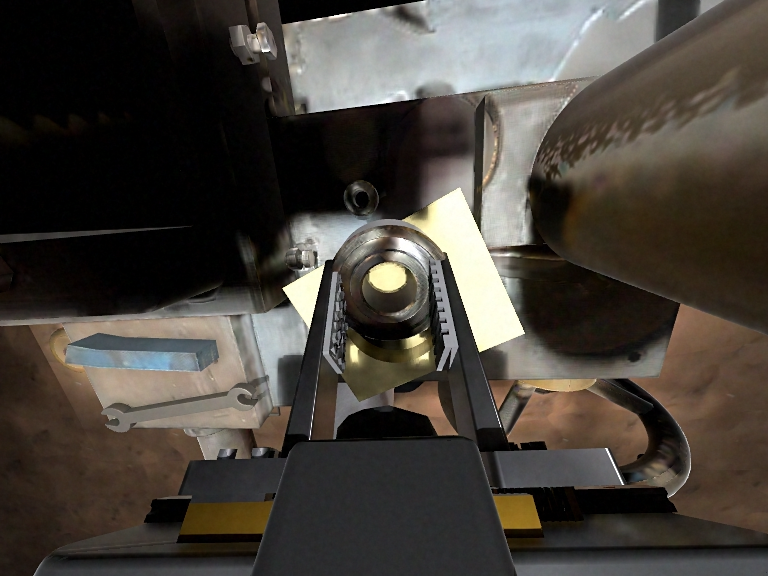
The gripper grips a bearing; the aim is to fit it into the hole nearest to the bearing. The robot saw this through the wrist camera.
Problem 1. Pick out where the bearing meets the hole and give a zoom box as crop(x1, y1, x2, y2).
crop(180, 70, 550, 440)
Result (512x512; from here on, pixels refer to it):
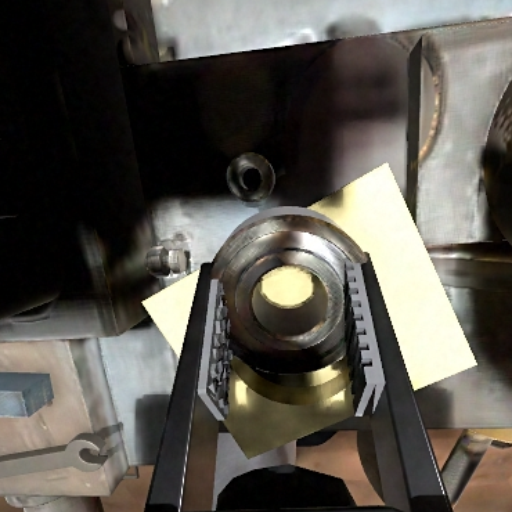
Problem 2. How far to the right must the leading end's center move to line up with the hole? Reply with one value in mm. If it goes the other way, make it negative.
+6
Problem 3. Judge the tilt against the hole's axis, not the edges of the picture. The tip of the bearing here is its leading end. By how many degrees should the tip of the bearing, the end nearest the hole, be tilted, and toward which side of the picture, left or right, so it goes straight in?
5° to the right
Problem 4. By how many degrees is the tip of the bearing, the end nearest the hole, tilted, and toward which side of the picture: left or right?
5° to the left
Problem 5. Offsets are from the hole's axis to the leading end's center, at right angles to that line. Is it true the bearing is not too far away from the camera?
Yes
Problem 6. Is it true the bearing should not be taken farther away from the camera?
No
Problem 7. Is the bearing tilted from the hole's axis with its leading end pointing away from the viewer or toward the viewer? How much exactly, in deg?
Toward, 5°
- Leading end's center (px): (288, 279)
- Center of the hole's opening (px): (295, 343)
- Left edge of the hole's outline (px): (225, 332)
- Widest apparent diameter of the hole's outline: 143 px
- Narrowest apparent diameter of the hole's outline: 131 px
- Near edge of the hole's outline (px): (306, 273)
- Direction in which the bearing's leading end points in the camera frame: [-0.01, -0.37, 0.93]
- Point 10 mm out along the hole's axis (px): (294, 354)
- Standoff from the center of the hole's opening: 3 mm
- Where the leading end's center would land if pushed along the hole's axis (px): (288, 277)
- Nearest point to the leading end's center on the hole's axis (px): (295, 346)
